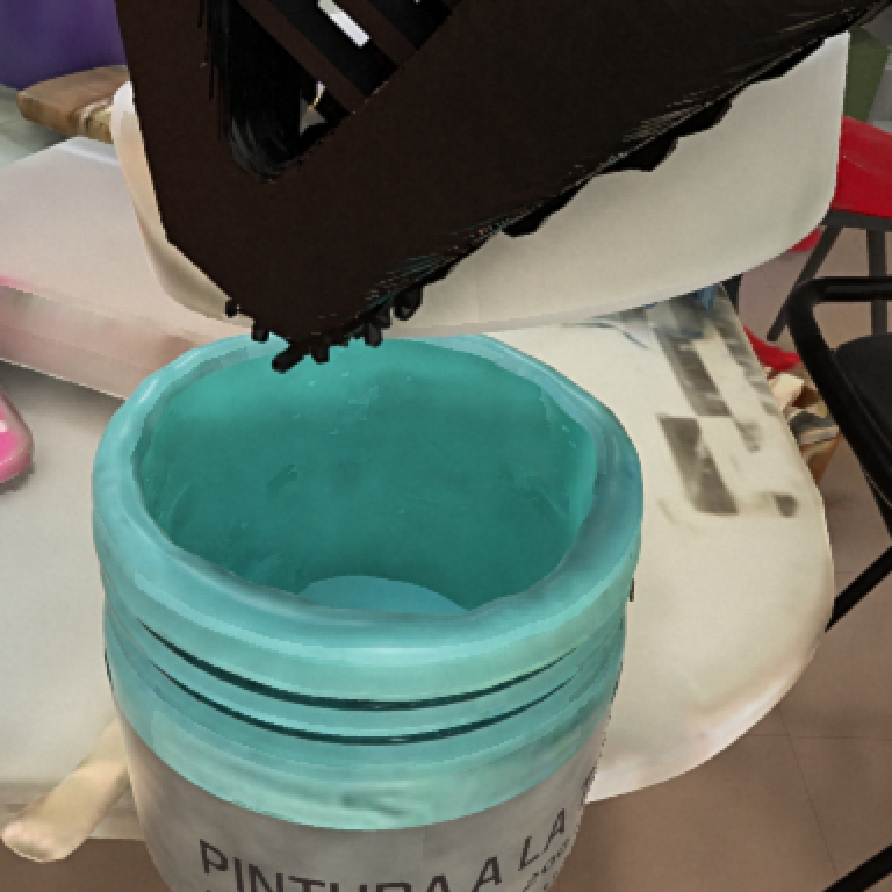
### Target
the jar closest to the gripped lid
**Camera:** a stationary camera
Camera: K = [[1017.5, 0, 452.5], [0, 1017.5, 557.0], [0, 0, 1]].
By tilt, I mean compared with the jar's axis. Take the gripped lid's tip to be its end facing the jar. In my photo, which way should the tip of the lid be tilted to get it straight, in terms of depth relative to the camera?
Away from the camera

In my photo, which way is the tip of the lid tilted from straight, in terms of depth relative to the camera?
Toward the camera

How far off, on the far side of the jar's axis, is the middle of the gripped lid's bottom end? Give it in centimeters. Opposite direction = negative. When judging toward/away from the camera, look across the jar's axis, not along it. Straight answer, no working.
0.12

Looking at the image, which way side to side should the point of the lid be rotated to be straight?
Left

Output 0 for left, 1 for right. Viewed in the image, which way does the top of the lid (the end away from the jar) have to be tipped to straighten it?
1

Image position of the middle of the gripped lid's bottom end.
(483, 207)

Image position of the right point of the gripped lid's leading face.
(819, 168)

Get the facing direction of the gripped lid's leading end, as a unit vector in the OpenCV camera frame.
[0.11, 0.82, 0.56]

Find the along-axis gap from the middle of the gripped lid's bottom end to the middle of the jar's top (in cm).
3.01 cm

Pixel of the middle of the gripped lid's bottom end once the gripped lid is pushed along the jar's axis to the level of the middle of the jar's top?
(459, 444)

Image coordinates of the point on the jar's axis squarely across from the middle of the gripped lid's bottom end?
(386, 203)

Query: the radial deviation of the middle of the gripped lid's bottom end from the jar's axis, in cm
1.01 cm
